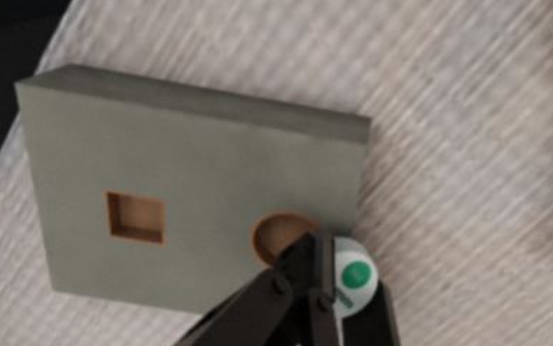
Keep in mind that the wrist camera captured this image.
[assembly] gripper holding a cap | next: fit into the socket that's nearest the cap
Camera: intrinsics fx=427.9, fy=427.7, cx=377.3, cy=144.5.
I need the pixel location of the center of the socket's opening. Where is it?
[289, 244]

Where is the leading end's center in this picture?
[334, 269]

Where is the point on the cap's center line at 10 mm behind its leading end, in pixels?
[340, 282]

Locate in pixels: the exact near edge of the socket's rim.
[296, 214]

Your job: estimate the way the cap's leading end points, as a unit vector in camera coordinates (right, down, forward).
[-0.32, -0.25, 0.92]

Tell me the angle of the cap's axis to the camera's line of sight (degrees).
33

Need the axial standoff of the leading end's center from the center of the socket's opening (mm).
6.9

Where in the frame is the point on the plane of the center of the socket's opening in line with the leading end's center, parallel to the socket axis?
[336, 259]

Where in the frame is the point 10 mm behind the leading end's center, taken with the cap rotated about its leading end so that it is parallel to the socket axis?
[331, 286]

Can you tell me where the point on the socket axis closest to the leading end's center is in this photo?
[285, 254]

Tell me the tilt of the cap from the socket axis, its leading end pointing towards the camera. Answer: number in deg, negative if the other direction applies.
-15

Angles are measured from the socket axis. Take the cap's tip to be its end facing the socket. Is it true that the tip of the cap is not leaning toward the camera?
Yes

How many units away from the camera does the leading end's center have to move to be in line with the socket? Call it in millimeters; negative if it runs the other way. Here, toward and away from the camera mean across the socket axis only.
-1.9

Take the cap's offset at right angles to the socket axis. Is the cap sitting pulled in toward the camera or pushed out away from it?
Pushed out away from the camera, 1.9 mm.

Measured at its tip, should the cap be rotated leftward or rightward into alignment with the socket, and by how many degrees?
Rightward, 17°
